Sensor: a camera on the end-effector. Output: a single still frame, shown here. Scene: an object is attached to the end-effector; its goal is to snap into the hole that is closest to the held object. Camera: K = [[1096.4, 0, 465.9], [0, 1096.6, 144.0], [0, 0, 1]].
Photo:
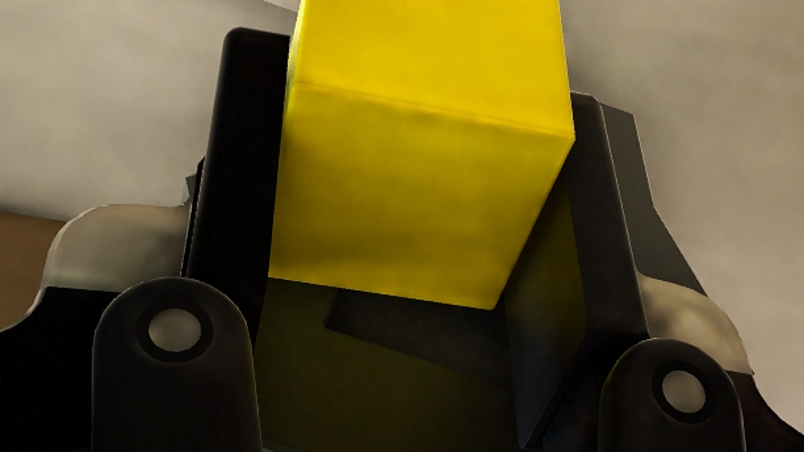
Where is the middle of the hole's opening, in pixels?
(475, 273)
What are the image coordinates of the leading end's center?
(380, 204)
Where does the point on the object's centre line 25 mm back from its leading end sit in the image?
(429, 53)
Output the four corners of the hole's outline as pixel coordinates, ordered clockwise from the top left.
(385, 155), (601, 230), (580, 414), (321, 326)
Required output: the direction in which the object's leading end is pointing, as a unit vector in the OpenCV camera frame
[-0.27, 0.71, 0.65]
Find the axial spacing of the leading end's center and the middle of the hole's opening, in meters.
0.008 m
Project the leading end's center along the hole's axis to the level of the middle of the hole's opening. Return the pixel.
(366, 246)
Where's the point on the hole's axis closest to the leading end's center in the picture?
(492, 233)
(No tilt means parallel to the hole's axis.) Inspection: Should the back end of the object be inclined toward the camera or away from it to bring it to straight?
The back end should be inclined 2° away from the camera.
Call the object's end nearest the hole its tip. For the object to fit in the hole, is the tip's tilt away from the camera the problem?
Yes
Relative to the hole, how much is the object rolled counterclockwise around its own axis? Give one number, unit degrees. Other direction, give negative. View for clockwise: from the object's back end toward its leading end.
12
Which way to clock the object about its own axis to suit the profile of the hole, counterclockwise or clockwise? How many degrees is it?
Clockwise, 12 deg
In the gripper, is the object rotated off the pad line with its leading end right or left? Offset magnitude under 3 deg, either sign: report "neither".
neither
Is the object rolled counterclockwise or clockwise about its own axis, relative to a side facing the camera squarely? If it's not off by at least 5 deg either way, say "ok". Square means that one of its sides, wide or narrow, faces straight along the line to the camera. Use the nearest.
Counterclockwise
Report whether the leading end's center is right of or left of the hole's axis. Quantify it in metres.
Left, 0.015 m
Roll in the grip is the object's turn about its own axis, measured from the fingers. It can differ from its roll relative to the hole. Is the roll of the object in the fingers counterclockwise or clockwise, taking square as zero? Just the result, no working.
Clockwise
